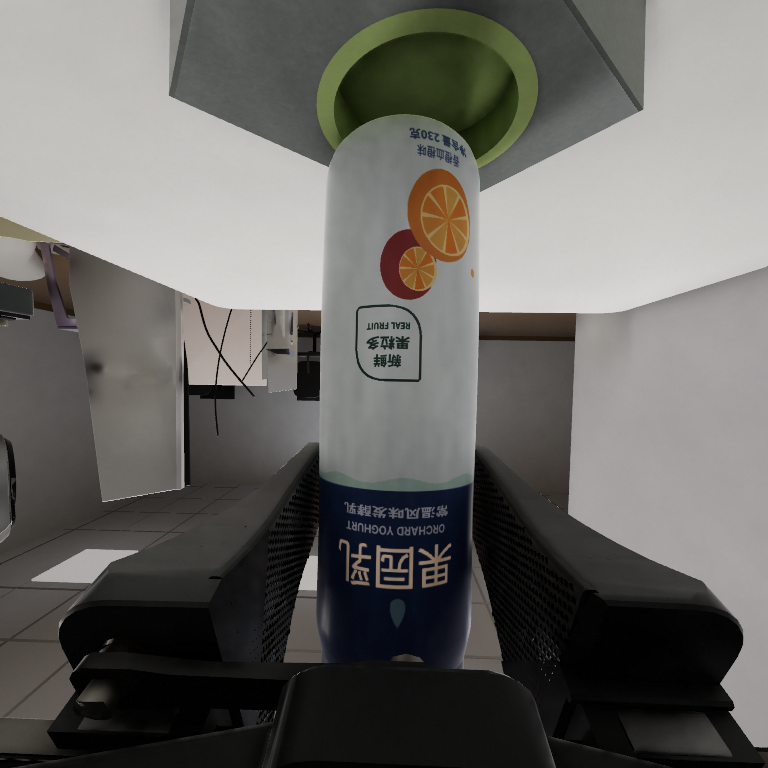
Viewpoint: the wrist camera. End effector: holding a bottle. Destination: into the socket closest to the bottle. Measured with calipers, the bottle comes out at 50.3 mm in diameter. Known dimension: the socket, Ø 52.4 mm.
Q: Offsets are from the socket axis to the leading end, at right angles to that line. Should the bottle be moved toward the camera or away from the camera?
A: toward the camera

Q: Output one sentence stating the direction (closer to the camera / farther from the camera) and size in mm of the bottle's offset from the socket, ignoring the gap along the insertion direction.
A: The bottle is 14.2 mm farther from the camera.

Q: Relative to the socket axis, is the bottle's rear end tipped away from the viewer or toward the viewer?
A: toward

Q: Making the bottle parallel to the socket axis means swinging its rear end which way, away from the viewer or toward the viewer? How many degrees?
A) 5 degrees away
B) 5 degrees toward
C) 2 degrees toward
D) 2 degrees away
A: A
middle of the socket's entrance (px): [423, 121]
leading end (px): [402, 164]
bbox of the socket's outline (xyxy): [333, 32, 518, 174]
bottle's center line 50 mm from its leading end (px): [399, 309]
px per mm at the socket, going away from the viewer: 2.6
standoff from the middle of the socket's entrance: 3.5 mm
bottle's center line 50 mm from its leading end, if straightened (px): [399, 312]
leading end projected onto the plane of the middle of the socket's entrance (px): [402, 153]
